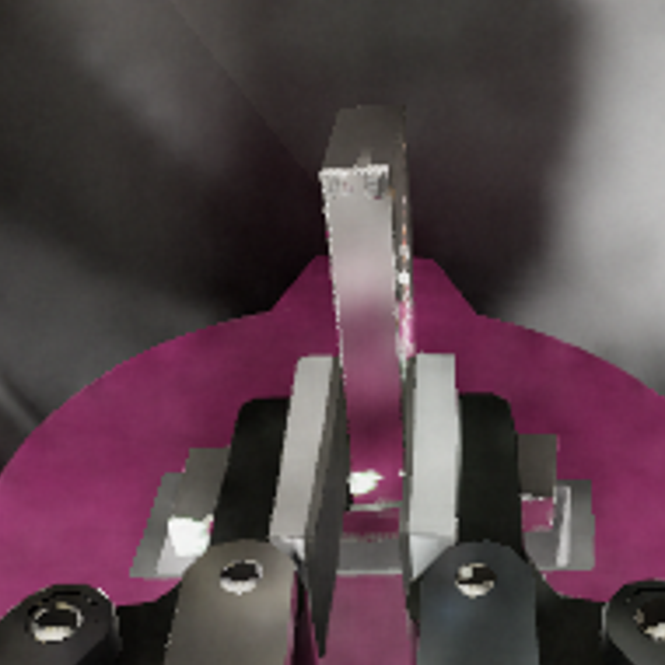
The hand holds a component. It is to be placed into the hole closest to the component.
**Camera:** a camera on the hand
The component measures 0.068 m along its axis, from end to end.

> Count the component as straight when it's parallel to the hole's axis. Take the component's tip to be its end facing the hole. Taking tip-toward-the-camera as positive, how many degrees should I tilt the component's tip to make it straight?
6 degrees

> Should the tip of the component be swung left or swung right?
It should be swung left.

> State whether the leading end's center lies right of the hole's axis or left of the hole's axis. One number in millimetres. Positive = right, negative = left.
-0.1

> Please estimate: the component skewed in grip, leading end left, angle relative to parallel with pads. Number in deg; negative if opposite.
-1
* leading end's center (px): (369, 512)
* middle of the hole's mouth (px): (370, 527)
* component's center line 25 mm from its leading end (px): (356, 397)
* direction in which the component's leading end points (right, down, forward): [0.09, 0.70, 0.71]
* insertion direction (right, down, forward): [0.00, 0.77, 0.63]
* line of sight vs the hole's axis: 45°
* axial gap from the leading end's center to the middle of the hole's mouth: 3.3 mm
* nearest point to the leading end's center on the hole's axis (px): (370, 512)
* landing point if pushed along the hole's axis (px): (369, 527)
